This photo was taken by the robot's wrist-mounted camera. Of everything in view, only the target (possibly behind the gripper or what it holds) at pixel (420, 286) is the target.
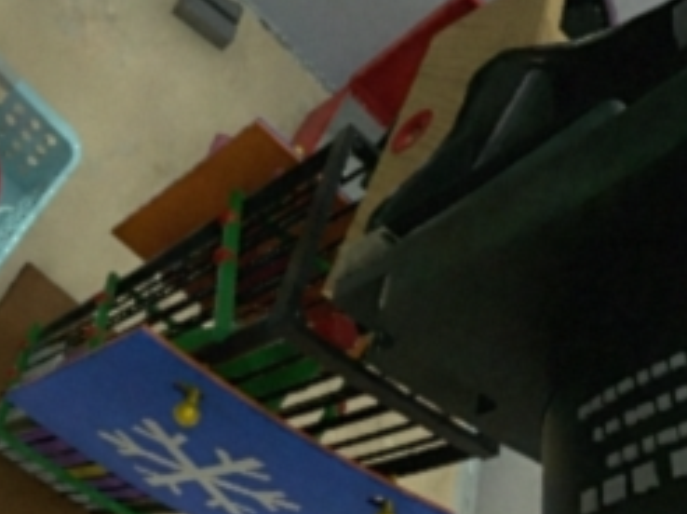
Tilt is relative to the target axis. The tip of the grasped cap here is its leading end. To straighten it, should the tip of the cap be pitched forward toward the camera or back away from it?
The tip should be pitched forward toward the camera.
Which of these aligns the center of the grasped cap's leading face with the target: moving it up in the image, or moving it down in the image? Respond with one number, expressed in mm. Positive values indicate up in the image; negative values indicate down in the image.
-0.6
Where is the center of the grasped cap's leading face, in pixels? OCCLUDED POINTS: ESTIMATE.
(503, 243)
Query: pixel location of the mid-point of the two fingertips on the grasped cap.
(543, 67)
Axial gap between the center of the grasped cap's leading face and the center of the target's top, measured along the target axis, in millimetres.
37.7 mm
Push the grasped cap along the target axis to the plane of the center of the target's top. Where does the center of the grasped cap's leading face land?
(419, 285)
